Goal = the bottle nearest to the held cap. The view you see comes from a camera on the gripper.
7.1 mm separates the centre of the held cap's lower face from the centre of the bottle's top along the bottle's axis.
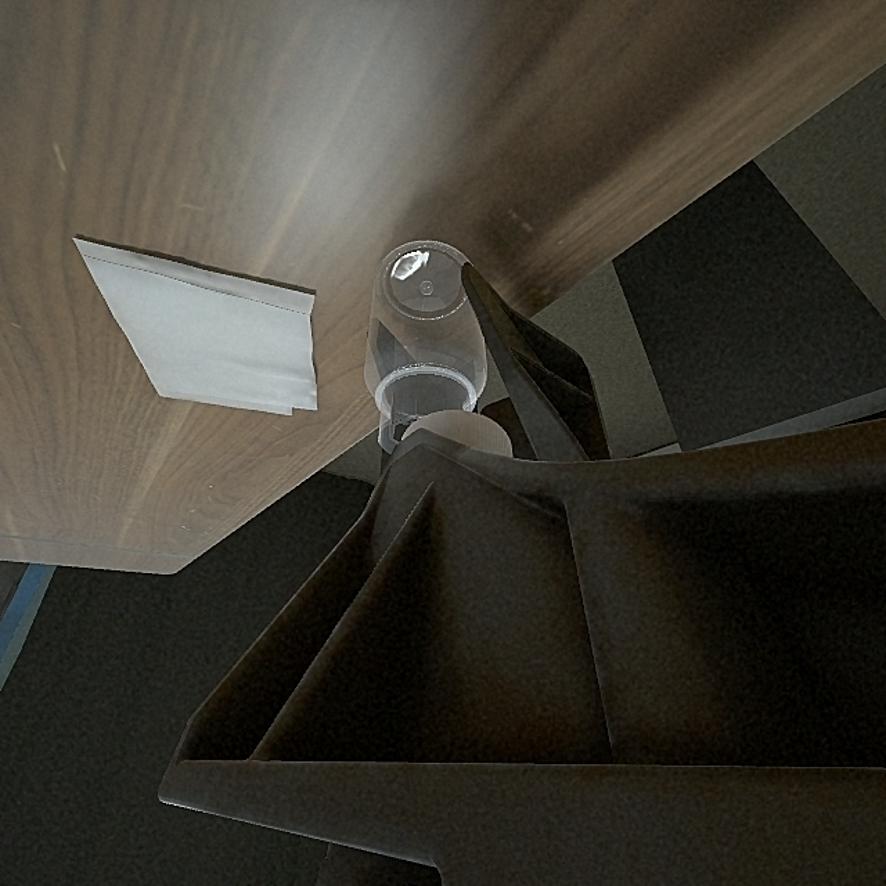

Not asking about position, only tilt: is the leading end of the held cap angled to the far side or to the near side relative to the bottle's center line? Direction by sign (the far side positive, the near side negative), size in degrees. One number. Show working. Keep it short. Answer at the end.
If it were straight, the held cap would be seen about 63° from end-on
It's seen about 46° from end-on
Its tail end leans 63 - 46 = 17° to the near side, so its leading end points to the far side
Final answer: 17
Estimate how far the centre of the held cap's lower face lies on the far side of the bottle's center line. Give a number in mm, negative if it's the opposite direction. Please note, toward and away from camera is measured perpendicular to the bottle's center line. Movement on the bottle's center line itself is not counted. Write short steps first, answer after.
Leading end at (455, 452), bottle at (425, 435)
Gap along the axis ≈ 7.1 mm
Pushed straight on, it lands at (454, 433)
Its miss has a component of 0.7 px to the near side
Scale that way ≈ 1.47 px/mm
Offset = 0.7 / 1.47 = 0.5 mm
Final answer: -0.5
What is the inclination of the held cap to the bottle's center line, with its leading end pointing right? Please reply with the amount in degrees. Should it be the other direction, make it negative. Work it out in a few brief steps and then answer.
Leading end at (455, 452)
10 mm back along its center line: (454, 475)
If it were straight, that would be at (456, 480)
The difference has a component of 2.3 px left
At about 3.16 px/mm, that's 2.3 / 3.16 = 0.7 mm
Its tail end leans asin(0.7 / 10) = 4° that way, so its leading end points right
Final answer: 4
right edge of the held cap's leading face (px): (511, 454)
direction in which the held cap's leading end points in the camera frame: [0.06, -0.70, 0.71]
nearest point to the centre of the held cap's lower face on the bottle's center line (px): (425, 453)
